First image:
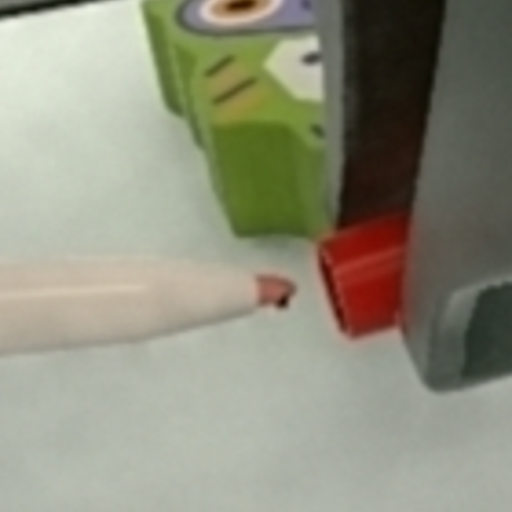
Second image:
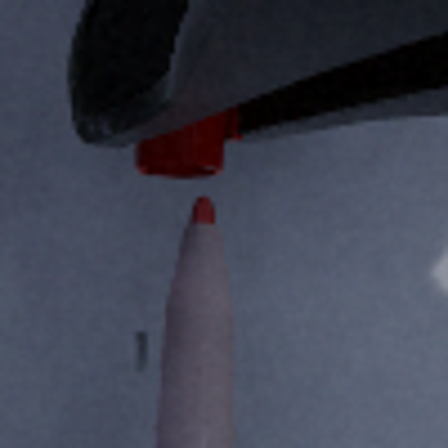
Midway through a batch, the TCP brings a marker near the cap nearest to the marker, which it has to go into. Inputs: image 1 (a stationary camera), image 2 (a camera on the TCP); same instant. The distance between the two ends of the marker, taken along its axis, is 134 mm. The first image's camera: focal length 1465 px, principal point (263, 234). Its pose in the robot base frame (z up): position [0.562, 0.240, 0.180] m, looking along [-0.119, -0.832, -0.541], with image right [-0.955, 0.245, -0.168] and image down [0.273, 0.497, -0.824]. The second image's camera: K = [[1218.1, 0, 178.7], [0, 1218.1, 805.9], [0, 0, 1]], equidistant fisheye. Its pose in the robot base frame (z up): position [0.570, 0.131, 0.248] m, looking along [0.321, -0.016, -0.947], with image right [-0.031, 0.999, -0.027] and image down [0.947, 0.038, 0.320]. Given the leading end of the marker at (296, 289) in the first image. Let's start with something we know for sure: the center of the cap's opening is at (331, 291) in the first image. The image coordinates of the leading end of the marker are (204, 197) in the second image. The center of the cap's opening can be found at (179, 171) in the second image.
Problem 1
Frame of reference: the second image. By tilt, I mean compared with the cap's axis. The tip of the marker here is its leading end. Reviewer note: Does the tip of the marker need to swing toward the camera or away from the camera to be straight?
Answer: The tip needs to swing 15° toward the camera.
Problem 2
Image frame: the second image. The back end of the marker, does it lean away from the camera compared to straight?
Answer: No
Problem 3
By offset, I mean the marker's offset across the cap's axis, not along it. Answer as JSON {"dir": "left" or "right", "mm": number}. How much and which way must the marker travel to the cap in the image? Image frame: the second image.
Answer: {"dir": "left", "mm": 3.0}
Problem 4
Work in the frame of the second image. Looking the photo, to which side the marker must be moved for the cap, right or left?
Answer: Left
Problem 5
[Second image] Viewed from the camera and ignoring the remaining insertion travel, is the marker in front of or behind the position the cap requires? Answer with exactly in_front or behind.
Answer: in_front
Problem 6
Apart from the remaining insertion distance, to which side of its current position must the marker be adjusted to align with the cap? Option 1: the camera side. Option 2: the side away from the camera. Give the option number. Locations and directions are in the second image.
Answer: 2
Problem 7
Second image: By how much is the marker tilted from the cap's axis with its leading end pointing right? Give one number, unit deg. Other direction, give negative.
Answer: 0
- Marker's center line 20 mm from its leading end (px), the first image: (83, 304)
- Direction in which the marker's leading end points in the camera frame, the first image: [0.97, -0.06, 0.25]
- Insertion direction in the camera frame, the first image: [0.95, -0.29, 0.11]
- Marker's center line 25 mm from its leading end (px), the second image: (196, 394)
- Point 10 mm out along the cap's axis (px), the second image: (176, 249)
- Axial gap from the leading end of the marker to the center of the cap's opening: 3.8 mm
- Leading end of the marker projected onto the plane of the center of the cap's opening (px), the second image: (205, 166)
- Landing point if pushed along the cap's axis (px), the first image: (335, 278)
